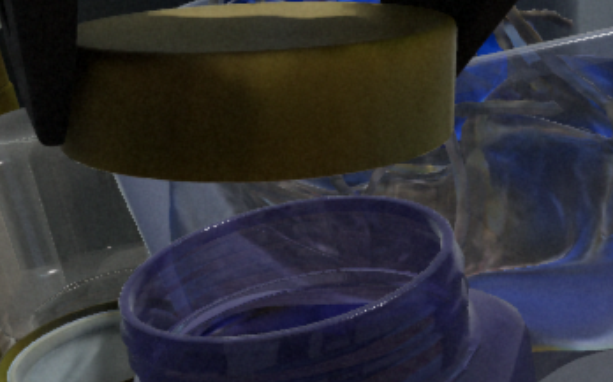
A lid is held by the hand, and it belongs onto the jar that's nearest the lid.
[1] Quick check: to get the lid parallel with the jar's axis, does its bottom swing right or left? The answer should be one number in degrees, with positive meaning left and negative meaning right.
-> -11
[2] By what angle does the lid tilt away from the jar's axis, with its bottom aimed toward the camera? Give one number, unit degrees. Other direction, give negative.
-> 1
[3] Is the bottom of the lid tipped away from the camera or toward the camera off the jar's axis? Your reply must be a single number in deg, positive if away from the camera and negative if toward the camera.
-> -1
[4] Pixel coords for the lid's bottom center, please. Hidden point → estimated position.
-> (252, 129)
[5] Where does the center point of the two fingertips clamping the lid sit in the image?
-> (237, 102)
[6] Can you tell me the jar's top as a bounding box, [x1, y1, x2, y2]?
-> [118, 193, 453, 340]
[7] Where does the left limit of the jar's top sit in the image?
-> (117, 296)
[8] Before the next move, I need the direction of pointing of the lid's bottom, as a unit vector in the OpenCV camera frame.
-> [0.05, 0.95, 0.31]
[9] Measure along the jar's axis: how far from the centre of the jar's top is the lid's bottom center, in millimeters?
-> 21 mm
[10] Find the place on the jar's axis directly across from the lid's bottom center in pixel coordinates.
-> (250, 130)
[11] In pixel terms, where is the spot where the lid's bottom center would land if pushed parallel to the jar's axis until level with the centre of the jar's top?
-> (282, 257)
